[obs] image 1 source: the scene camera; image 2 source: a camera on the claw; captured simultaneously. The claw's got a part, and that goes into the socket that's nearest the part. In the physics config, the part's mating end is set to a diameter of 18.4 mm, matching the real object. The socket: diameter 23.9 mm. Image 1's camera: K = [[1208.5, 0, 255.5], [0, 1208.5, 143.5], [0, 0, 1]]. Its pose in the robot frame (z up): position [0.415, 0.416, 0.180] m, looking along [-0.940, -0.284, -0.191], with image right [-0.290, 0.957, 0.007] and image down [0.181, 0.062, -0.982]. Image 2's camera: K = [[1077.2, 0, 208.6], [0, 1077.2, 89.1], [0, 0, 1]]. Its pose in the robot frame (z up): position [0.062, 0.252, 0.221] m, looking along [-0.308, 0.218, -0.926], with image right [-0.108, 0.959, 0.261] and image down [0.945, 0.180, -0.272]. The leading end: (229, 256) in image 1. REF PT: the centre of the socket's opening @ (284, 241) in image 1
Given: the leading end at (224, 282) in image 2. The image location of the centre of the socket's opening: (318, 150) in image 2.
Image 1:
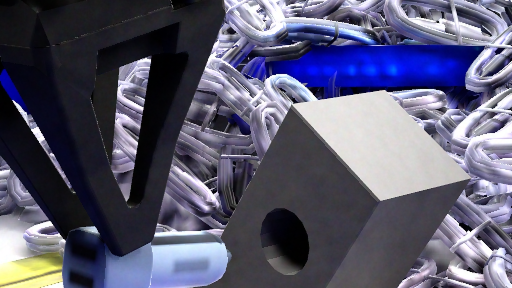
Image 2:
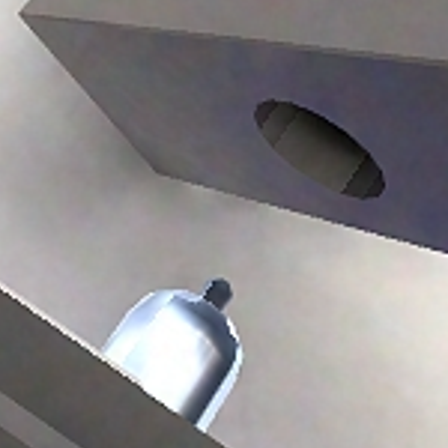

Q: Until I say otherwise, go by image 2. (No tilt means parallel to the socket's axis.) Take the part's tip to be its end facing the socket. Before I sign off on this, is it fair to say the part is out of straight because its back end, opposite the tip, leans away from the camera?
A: No
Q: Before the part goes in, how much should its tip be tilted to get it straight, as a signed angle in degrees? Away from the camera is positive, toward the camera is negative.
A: -8°
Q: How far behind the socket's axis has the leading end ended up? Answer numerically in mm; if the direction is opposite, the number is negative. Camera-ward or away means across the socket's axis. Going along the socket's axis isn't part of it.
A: +0.1
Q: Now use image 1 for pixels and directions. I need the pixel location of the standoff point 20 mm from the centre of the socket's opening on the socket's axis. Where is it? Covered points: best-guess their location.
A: (243, 252)
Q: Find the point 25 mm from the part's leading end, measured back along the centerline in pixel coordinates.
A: (173, 260)
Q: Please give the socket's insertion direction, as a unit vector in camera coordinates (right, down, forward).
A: [0.72, -0.13, 0.69]
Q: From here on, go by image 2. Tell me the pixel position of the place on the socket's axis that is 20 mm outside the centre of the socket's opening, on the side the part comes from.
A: (249, 251)
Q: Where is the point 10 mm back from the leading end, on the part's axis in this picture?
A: (189, 335)
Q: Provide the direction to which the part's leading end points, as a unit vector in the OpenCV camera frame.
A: [0.52, -0.69, 0.50]
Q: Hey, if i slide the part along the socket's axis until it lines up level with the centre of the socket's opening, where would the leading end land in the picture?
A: (315, 149)
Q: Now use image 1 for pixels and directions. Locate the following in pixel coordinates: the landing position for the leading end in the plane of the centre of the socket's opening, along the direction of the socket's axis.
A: (283, 241)
